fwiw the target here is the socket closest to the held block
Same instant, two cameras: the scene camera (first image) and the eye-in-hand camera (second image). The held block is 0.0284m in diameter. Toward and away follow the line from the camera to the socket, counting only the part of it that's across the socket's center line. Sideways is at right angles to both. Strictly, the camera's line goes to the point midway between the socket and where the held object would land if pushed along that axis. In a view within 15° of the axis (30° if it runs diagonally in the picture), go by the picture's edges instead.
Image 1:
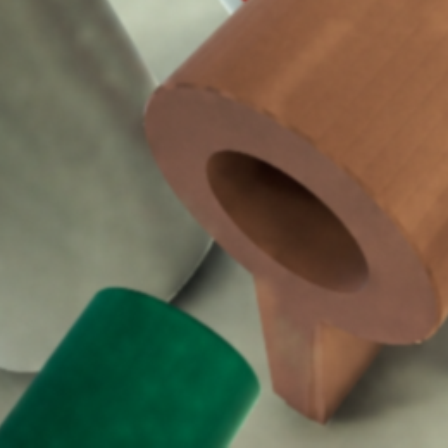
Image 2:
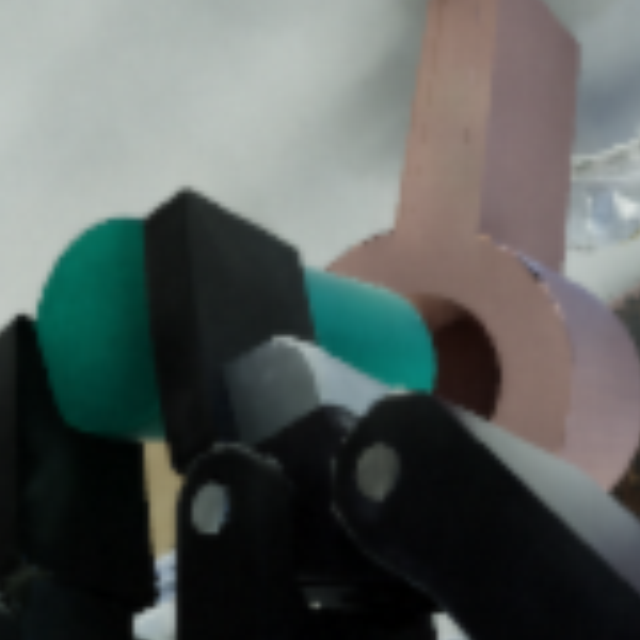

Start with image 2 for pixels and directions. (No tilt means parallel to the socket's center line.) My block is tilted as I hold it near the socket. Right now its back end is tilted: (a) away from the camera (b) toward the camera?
a
